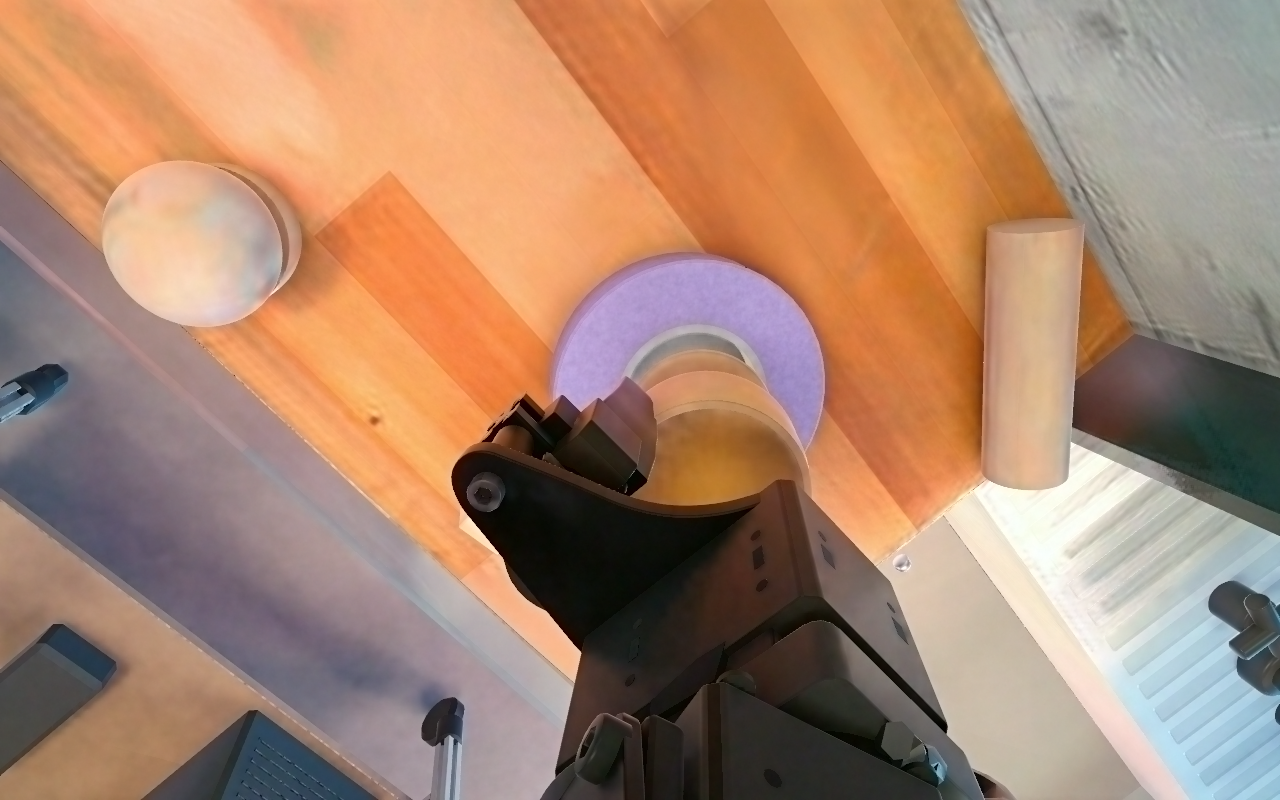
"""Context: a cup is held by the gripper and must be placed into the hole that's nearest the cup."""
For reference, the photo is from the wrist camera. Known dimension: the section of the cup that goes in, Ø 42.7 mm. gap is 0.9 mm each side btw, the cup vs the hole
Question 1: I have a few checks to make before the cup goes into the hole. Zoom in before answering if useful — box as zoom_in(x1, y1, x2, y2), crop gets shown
zoom_in(530, 190, 850, 510)
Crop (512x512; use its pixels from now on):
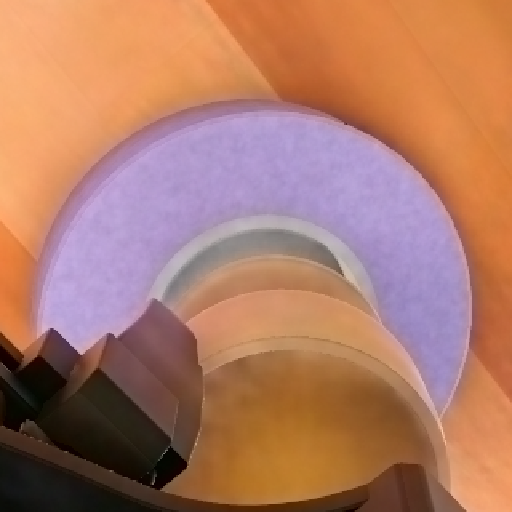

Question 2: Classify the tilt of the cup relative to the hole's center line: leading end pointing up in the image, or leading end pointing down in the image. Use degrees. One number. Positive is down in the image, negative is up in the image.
1

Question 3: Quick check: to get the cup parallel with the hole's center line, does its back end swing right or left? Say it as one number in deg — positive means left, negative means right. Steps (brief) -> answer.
Leading end at [272, 368]
50 mm back along its center line: [286, 477]
If it were straight, that would be at [354, 482]
The difference has a component of 66.7 px left
At about 6.66 px/mm, that's 66.7 / 6.66 = 10.0 mm
Its back end leans asin(10.0 / 50) = 12° that way, so its leading end points right
Answer: -12

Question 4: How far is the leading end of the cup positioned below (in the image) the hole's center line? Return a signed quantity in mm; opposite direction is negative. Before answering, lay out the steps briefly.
Leading end at [272, 368], hole at [260, 335]
Gap along the axis ≈ 25.7 mm
Pushed straight in, it lands at [241, 326]
Its miss has a component of 10.5 px up in the image
Scale that way ≈ 4.72 px/mm
Offset = 10.5 / 4.72 = 2.2 mm
Answer: -2.2

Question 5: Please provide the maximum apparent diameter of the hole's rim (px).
220

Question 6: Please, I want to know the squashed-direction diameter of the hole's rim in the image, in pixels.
202

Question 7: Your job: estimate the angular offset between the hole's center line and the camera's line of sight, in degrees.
23
